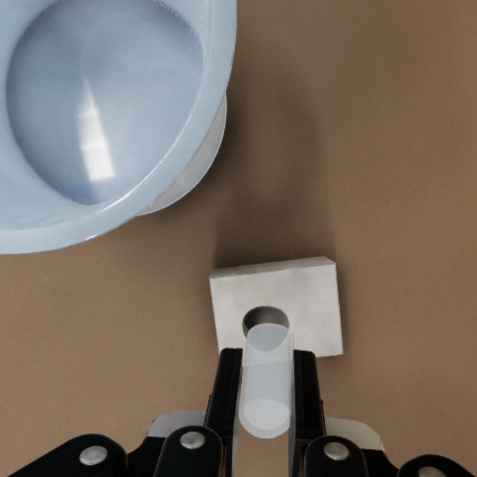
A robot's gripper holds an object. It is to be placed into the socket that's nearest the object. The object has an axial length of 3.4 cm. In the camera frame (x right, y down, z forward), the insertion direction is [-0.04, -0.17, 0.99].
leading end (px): (270, 341)
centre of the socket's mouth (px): (265, 327)
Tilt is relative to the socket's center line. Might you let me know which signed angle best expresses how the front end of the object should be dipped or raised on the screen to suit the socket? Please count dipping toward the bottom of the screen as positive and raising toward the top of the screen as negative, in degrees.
+22°
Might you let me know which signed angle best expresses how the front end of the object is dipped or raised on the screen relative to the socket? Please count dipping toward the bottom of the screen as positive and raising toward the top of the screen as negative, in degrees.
-22°
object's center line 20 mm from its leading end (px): (267, 383)
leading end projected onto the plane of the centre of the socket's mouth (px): (267, 328)
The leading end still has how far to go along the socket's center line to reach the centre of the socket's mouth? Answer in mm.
Can't tell exactly from nearly end-on: roughly 10 to 28 mm. A look from the side would help.
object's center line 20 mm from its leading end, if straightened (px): (274, 360)
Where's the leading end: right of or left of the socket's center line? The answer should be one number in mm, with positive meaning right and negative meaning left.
1
